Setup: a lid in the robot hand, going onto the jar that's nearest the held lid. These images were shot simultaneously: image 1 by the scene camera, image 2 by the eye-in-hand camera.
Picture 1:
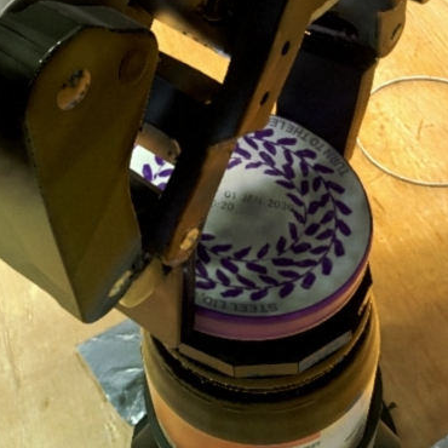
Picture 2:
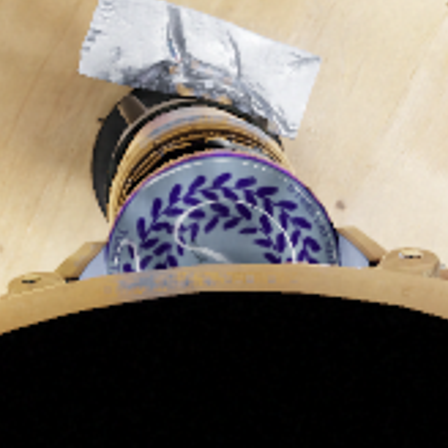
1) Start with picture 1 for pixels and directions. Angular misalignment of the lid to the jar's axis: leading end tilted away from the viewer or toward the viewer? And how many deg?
away, 2°

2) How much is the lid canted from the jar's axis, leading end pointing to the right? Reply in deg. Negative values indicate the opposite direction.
-10

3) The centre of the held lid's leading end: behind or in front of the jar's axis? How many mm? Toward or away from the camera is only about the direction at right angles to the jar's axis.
behind, 3 mm

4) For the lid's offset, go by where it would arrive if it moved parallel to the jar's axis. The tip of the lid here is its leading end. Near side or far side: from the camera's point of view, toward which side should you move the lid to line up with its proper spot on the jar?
Near side

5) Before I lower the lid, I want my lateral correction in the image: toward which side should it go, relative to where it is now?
The right.

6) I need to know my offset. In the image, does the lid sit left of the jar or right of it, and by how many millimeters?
Left of it, 4 mm

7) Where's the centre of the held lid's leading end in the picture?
(239, 221)

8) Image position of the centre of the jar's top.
(257, 263)

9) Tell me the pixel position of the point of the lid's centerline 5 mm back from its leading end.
(242, 209)

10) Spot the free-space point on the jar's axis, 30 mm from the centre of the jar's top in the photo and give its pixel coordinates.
(255, 191)

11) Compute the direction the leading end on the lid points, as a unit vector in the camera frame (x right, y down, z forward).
[-0.11, 0.63, 0.77]

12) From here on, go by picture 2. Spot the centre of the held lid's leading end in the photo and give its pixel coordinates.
(222, 270)

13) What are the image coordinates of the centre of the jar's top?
(215, 238)

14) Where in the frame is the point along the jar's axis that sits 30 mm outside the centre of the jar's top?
(226, 272)

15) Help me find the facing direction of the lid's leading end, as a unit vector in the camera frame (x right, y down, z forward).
[-0.07, -0.16, 0.98]

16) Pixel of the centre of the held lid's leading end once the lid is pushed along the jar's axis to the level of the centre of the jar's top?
(217, 253)

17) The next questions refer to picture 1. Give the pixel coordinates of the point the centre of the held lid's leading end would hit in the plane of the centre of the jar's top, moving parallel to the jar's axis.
(241, 255)

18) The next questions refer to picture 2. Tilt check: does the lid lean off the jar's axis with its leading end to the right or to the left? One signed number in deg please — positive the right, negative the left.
3
